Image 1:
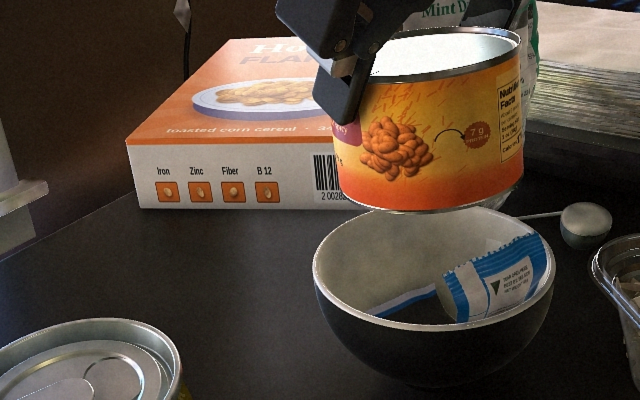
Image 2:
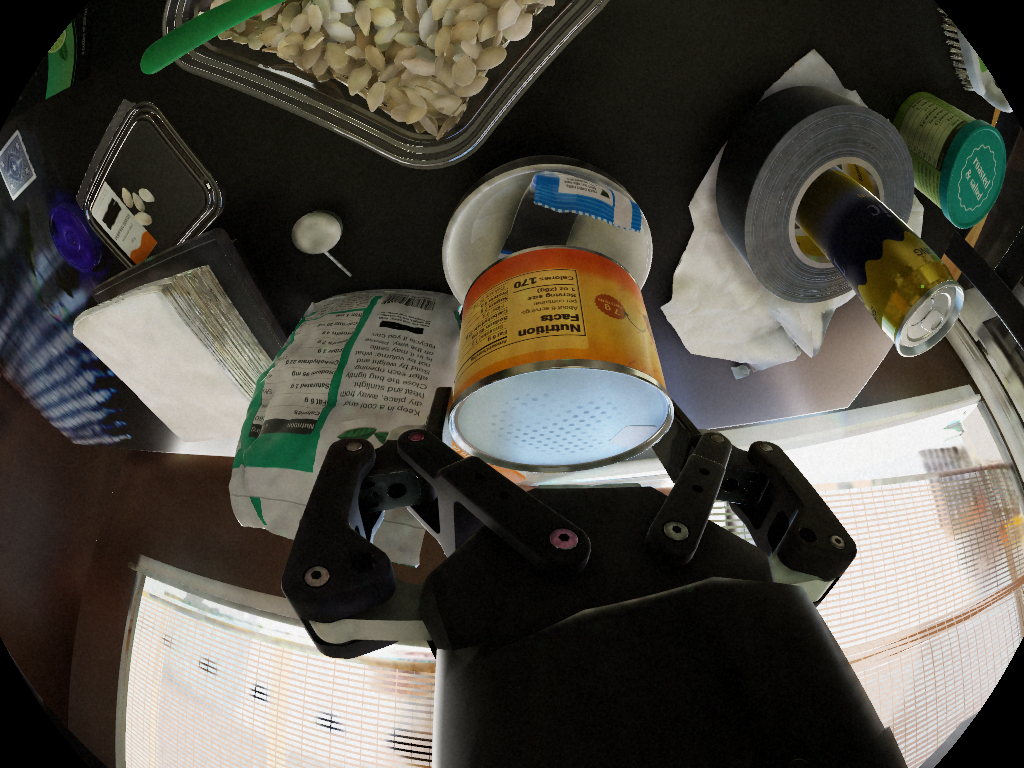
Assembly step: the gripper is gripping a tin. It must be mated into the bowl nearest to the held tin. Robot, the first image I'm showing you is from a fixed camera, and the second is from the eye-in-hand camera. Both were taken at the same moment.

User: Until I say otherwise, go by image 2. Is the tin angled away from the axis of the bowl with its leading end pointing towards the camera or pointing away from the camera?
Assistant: Towards
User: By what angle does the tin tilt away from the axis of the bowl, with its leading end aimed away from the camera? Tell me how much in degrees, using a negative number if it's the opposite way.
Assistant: -5
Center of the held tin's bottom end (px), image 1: (429, 176)
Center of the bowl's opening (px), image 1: (431, 255)
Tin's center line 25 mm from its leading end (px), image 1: (425, 124)
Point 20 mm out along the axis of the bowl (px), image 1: (430, 219)
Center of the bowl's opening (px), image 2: (548, 265)
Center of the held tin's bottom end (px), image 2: (553, 317)
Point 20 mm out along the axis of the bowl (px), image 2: (551, 287)
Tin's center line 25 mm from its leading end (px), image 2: (556, 360)
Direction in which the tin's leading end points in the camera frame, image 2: [0.01, -0.84, 0.55]
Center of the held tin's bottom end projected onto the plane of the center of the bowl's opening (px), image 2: (547, 265)
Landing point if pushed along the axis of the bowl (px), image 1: (431, 255)
